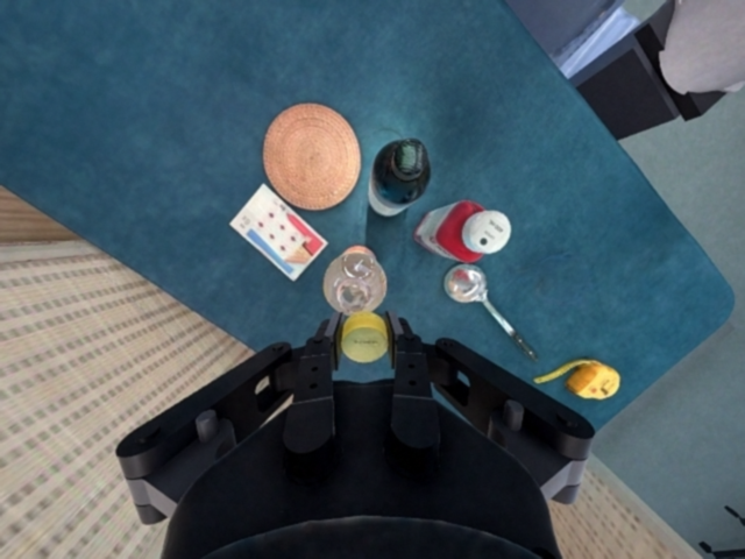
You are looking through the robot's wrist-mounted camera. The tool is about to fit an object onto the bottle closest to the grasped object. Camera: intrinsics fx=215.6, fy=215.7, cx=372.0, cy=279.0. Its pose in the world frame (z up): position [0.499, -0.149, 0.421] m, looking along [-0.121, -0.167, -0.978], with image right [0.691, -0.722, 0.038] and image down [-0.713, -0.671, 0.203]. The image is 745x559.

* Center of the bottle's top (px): (352, 299)
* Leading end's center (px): (364, 329)
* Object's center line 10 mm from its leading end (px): (364, 338)
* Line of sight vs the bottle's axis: 17 degrees
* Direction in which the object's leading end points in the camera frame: [-0.04, -0.43, 0.90]
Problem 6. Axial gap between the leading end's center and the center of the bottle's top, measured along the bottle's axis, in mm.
Unclear at this size: roughly 18 to 38 mm. A closer look would settle it.
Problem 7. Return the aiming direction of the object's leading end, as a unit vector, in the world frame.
[0.17, 0.16, -0.97]
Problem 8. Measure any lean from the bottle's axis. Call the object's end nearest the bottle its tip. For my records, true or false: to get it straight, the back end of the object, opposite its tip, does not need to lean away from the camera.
True
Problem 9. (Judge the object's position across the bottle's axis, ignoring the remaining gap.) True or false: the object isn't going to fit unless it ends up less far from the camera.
True
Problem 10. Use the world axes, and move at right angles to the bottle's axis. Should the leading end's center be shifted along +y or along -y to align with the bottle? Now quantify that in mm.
16.0 mm +y
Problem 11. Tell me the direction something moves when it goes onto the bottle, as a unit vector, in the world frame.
[0.00, 0.00, -1.00]
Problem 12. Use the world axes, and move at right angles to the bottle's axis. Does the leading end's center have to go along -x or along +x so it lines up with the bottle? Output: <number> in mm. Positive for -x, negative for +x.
-2.7
